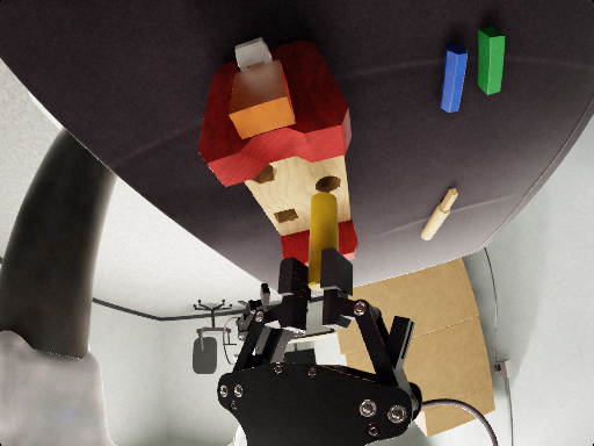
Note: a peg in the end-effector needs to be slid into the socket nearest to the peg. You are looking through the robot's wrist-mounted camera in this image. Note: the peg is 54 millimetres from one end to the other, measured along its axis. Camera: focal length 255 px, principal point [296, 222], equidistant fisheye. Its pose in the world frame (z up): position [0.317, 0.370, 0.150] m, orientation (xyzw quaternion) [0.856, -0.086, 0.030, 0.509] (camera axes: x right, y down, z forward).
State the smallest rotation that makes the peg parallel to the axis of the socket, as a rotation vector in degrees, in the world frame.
[3, 11, 0]

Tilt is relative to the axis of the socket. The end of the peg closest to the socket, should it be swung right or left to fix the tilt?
It should be swung left.

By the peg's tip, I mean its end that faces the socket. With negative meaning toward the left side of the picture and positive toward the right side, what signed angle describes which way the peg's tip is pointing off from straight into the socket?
+10.2°

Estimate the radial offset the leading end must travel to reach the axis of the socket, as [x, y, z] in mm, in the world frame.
[4.8, -0.3, 0.0]

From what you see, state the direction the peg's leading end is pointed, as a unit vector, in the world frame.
[0.19, -0.06, -0.98]
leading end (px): [323, 199]
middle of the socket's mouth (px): [328, 184]
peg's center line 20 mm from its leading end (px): [323, 228]
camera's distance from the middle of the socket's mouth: 15.9 cm
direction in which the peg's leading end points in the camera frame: [0.05, -0.86, 0.52]
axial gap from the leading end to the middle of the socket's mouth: 10.2 mm
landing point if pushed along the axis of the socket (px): [320, 185]
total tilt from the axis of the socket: 11.2 deg
